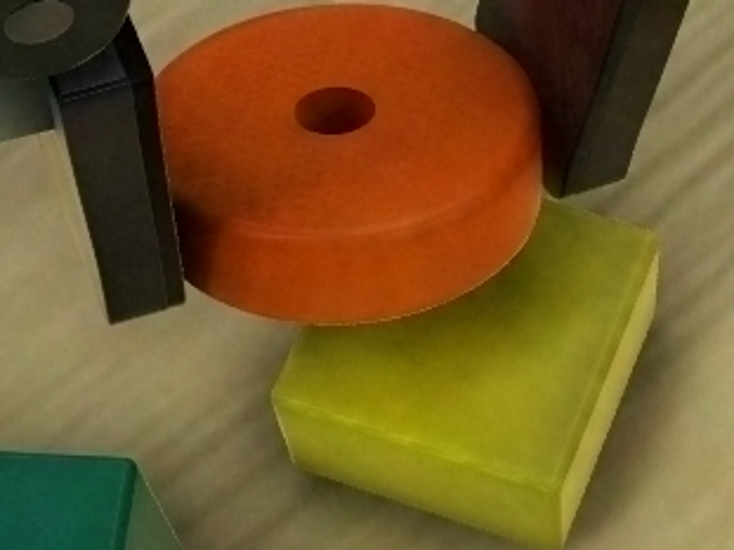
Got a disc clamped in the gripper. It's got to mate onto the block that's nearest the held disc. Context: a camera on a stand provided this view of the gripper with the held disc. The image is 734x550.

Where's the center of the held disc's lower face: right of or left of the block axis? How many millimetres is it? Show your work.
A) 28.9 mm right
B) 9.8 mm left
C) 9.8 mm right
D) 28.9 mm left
Lower end at (347, 201), block at (468, 312)
Gap along the axis ≈ 12.4 mm
Pushed straight on, it lands at (362, 270)
Its miss has a component of 97.6 px left
Scale that way ≈ 9.93 px/mm
Offset = 97.6 / 9.93 = 9.8 mm
Answer: B
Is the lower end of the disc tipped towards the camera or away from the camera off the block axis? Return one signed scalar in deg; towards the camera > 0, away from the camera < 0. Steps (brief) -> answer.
Lower end at (347, 201)
10 mm back along its center line: (337, 111)
If it were straight, that would be at (333, 138)
The difference has a component of 29.6 px away from the camera
At about 9.23 px/mm, that's 29.6 / 9.23 = 3.2 mm
Its tail end leans asin(3.2 / 10) = 19° that way, so its lower end points towards the camera
Answer: 19
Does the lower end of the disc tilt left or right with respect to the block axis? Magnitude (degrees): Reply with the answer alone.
Left, 4°
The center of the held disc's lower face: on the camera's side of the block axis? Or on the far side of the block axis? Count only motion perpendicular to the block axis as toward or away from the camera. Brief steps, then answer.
Lower end at (347, 201), block at (468, 312)
Gap along the axis ≈ 12.4 mm
Pushed straight on, it lands at (362, 270)
Its miss has a component of 58.3 px away from the camera
Scale that way ≈ 8.6 px/mm
Offset = 58.3 / 8.6 = 6.8 mm
Answer: Far side
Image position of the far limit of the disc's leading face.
(328, 90)
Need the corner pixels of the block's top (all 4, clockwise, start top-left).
(385, 144), (664, 230), (558, 495), (264, 398)
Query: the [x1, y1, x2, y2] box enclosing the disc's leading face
[149, 88, 541, 331]
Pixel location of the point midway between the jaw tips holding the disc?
(337, 187)
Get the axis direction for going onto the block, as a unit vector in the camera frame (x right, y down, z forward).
[-0.01, 0.37, 0.93]
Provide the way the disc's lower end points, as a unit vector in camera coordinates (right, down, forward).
[-0.01, 0.65, 0.76]
